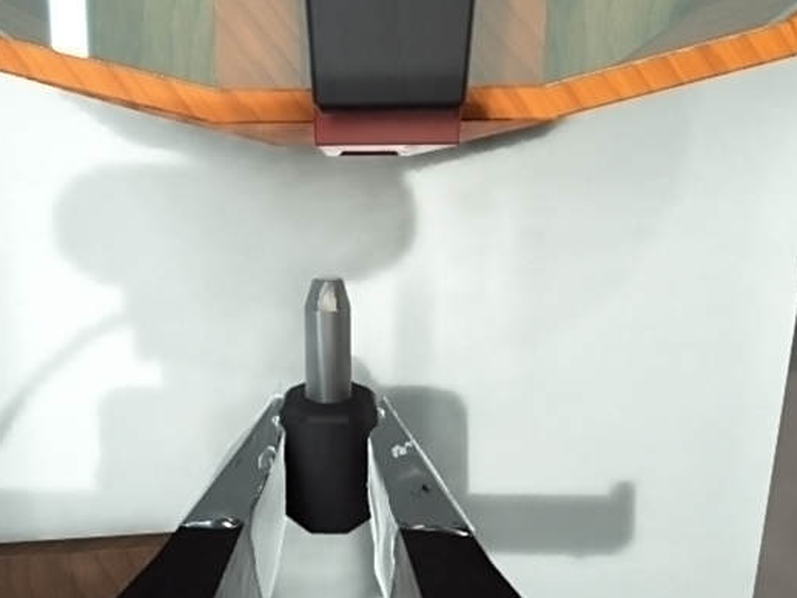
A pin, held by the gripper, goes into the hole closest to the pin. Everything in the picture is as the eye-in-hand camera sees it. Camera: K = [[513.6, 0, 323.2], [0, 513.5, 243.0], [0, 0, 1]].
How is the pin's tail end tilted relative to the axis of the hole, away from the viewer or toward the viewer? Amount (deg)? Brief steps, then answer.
If it were straight, the pin would be seen about 102° from end-on
It's seen about 100° from end-on
Its tail end leans 102 - 100 = 2° toward the viewer, so its leading end points away from the viewer
=> toward, 2°
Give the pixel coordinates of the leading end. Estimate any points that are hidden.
[327, 277]
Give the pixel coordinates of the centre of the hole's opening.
[372, 152]
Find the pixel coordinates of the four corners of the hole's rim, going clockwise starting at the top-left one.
[340, 150], [414, 149], [396, 153], [341, 154]
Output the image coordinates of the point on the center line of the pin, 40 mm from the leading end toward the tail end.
[330, 493]
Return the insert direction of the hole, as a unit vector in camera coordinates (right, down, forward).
[-0.02, -0.99, -0.15]
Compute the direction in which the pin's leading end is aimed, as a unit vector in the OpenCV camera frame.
[-0.01, -0.99, -0.12]
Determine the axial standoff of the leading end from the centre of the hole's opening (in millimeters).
21.1 mm
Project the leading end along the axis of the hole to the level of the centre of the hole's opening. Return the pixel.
[325, 153]
